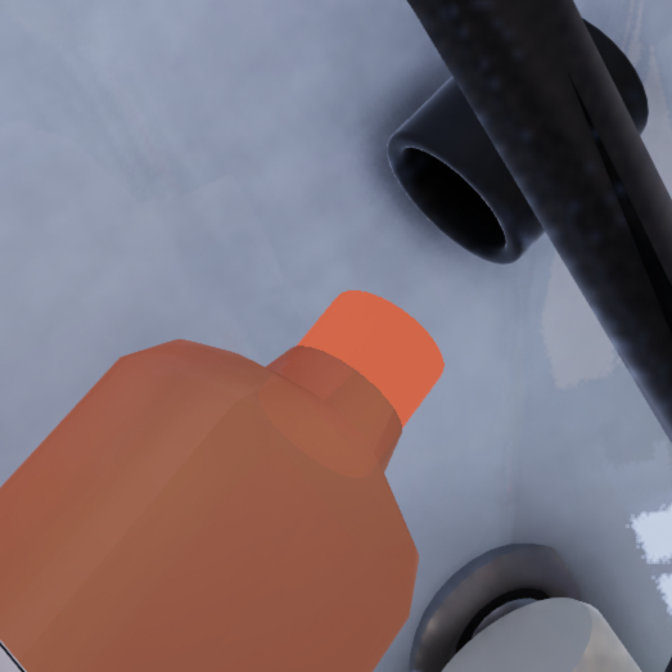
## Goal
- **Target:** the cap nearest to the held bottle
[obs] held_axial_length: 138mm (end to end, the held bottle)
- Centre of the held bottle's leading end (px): (388, 336)
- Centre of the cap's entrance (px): (448, 203)
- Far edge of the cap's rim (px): (434, 220)
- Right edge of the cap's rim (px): (500, 252)
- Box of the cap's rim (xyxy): [397, 149, 503, 254]
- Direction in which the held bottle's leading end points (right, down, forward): [0.60, -0.72, 0.35]
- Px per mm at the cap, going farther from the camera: 2.0
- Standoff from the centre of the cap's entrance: 24 mm
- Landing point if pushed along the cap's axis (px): (479, 244)
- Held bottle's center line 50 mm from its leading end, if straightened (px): (186, 540)
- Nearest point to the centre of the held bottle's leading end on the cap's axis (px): (354, 297)

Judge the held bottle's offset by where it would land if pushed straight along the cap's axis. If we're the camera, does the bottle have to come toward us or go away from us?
toward us

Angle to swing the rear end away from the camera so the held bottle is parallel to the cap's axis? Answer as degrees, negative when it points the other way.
16

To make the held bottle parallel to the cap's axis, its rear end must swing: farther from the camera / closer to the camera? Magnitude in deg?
Farther, 16 degrees

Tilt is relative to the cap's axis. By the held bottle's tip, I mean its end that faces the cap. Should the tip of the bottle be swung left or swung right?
It should be swung right.

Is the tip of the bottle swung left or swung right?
It's swung left.
